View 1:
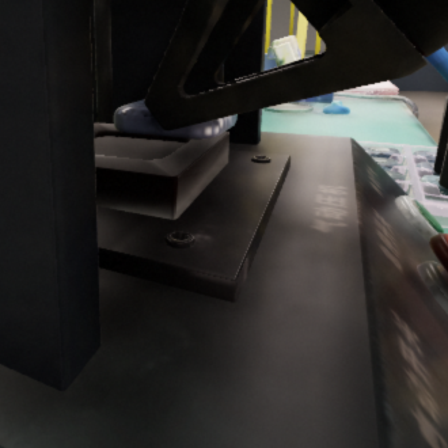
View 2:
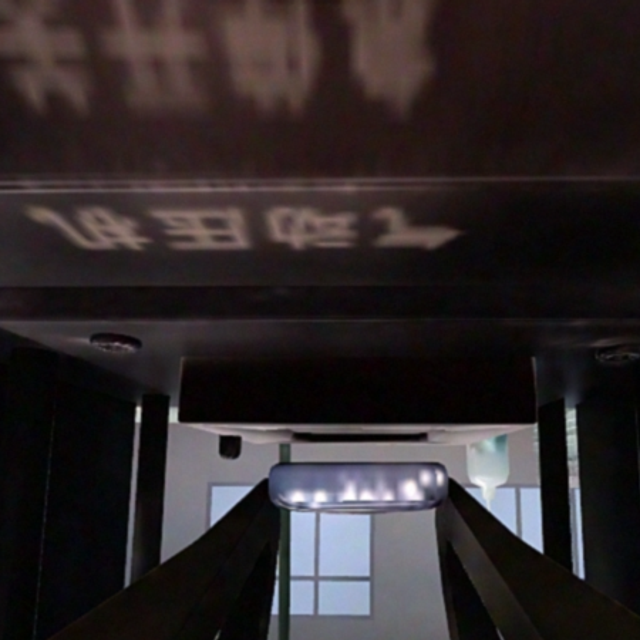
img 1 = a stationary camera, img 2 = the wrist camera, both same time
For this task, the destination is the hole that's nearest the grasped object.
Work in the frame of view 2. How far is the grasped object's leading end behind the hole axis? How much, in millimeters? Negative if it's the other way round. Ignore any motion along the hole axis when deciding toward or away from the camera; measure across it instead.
-23.6
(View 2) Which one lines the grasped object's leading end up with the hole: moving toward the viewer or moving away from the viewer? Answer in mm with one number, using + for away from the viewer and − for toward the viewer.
23.6
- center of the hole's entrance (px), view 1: [124, 142]
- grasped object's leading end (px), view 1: [175, 127]
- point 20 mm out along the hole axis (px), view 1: [123, 98]
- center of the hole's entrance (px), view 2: [359, 436]
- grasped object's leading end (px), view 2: [356, 463]
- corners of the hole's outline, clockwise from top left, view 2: [259, 428], [456, 429], [429, 442], [292, 441]
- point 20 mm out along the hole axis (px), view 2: [359, 505]
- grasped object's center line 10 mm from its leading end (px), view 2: [356, 505]
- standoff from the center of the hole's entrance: 8.4 mm
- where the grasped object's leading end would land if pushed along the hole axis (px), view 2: [356, 429]
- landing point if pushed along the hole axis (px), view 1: [174, 146]
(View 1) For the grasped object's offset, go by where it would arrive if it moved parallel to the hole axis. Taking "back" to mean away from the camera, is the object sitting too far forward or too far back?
too far forward
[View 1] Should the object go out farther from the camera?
Yes
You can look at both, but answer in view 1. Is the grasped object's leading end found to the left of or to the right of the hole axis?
right
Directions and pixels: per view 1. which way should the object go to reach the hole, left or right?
left
